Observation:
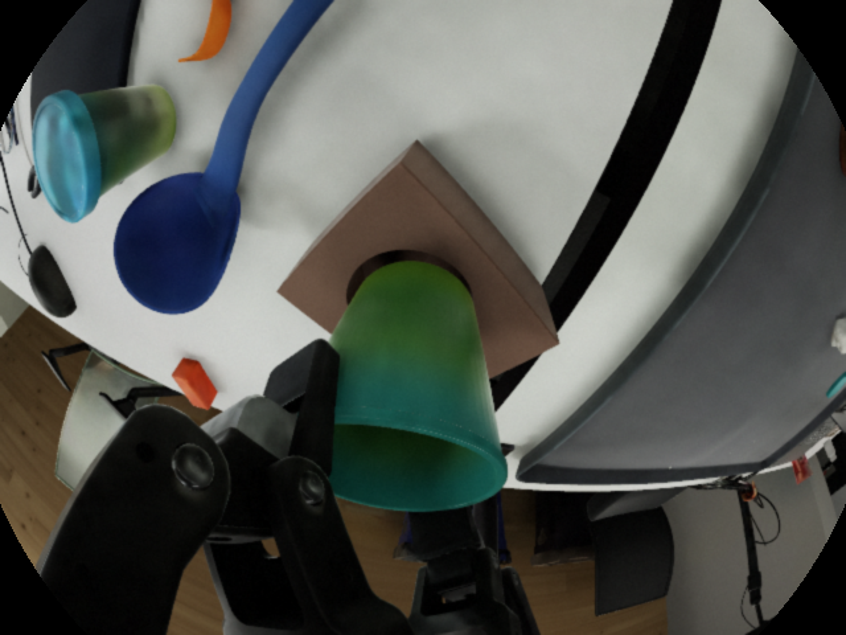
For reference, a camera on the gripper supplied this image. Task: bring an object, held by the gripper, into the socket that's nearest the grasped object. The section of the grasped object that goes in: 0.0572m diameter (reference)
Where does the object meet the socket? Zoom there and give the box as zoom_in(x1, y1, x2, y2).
zoom_in(140, 120, 570, 550)
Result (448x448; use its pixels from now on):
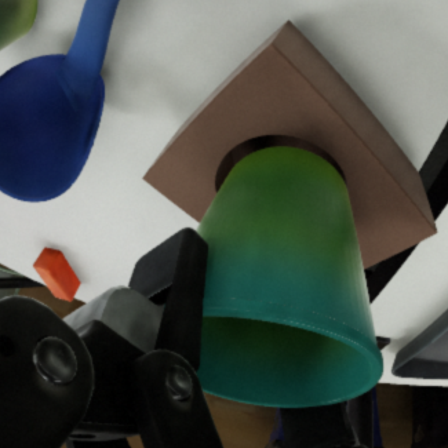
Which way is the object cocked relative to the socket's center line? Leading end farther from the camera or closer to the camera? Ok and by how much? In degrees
1° farther
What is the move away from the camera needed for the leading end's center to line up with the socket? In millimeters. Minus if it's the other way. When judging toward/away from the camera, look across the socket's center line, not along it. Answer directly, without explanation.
1.1
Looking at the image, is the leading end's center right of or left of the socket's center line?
Right
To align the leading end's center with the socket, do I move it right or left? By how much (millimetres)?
2.7 mm left
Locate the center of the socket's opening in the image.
(280, 194)
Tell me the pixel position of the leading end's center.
(286, 198)
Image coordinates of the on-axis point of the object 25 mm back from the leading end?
(279, 240)
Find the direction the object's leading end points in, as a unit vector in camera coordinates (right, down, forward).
[0.08, -0.64, 0.77]
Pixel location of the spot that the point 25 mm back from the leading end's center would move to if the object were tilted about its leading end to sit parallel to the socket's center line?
(278, 241)
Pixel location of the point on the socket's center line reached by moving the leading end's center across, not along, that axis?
(279, 198)
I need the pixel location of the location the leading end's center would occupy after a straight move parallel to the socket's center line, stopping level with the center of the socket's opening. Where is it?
(286, 193)
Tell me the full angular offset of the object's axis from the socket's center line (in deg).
1
